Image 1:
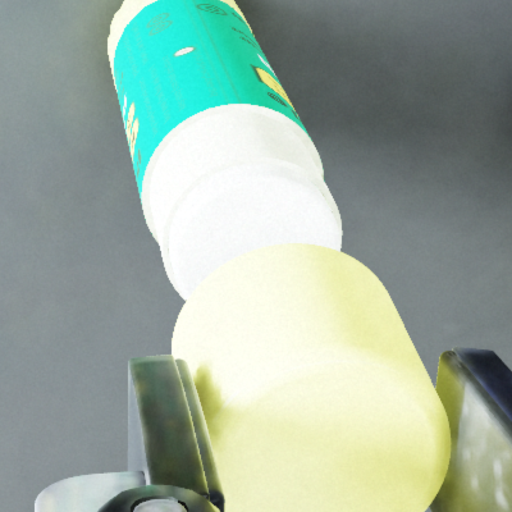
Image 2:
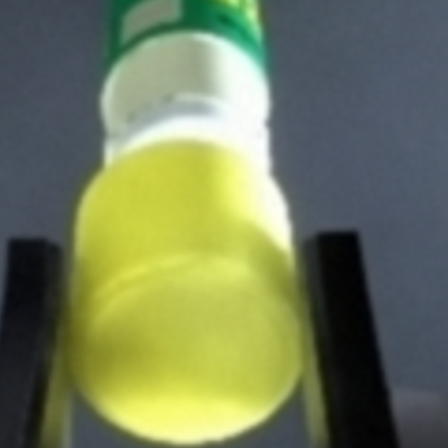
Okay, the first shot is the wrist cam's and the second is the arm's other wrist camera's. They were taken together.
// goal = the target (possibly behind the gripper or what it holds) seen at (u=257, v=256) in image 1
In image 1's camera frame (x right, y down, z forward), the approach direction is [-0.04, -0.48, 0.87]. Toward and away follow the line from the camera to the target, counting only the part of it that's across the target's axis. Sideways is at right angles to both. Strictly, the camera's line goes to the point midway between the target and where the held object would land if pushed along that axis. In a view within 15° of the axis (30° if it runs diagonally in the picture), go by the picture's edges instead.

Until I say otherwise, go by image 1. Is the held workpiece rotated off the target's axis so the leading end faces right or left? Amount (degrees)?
Right, 1°
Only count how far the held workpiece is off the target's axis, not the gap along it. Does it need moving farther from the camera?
No.
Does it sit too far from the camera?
Yes.
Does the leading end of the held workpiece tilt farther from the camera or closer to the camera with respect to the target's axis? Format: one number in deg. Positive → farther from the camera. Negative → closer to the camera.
-1
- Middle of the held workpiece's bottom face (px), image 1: (284, 345)
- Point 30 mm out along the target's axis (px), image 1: (294, 355)
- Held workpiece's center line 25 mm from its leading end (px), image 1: (318, 446)
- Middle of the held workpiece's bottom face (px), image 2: (182, 229)
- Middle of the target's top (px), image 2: (187, 183)
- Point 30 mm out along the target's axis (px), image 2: (190, 298)
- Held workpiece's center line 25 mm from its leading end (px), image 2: (185, 337)
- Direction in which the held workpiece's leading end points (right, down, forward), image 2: [0.00, -0.51, 0.86]
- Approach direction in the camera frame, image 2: [0.01, -0.52, 0.86]
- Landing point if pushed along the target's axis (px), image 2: (180, 160)
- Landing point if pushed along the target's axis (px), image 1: (261, 283)
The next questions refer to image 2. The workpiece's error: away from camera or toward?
Toward the camera.
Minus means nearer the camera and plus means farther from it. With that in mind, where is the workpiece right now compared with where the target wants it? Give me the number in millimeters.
-4.4 mm
